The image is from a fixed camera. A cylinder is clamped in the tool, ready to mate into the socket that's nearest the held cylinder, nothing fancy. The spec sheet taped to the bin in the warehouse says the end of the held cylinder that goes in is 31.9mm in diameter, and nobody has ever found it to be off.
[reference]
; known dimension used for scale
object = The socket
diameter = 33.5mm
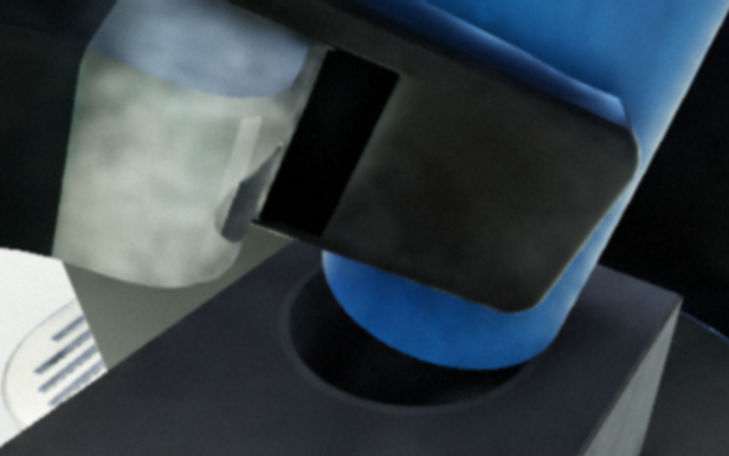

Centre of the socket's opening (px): (417, 315)
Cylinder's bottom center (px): (446, 280)
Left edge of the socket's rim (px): (288, 315)
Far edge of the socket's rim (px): (418, 242)
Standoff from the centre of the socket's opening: 6.4 mm
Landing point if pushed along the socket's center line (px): (446, 318)
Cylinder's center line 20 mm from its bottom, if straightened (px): (447, 137)
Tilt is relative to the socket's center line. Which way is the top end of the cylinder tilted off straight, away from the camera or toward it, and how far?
Toward the camera, 3 degrees
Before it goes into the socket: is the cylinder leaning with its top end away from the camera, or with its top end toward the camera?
toward
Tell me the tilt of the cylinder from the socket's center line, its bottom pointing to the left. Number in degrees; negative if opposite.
14
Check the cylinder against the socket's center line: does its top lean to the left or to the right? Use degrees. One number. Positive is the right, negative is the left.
14
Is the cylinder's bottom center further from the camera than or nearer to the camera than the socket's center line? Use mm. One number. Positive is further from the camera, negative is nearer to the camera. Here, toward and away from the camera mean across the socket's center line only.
-0.7
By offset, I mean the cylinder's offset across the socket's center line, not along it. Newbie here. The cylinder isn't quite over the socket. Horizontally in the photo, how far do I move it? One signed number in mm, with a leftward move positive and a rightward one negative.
+3.8 mm
